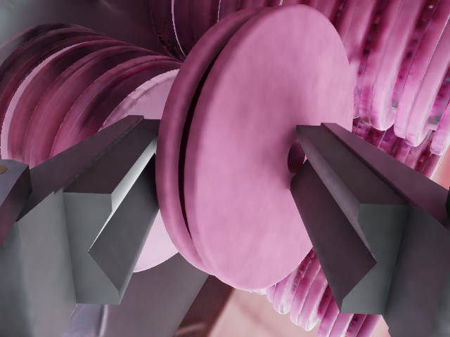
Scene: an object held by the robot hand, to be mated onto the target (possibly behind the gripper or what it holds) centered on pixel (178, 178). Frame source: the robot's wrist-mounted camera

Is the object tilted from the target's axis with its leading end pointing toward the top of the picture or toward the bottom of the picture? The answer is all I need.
down
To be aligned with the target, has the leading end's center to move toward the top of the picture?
no
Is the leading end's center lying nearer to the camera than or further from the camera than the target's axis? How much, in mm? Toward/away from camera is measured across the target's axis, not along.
nearer, 11 mm
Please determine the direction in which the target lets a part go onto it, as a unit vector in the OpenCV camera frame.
[-0.78, -0.40, 0.48]
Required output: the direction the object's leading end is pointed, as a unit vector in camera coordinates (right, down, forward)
[-0.75, -0.20, 0.62]
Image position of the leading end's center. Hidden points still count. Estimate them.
(256, 148)
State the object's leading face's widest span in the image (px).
268 px
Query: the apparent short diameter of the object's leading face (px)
157 px
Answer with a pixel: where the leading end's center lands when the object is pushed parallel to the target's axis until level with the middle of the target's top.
(191, 119)
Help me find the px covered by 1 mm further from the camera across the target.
1.4
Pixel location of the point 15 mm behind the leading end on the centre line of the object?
(294, 156)
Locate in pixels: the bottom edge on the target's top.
(129, 274)
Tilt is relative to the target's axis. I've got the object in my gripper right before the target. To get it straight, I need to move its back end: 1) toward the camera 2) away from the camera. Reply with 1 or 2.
2
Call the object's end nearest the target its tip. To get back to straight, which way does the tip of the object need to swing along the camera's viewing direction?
Toward the camera
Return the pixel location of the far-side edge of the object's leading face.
(306, 179)
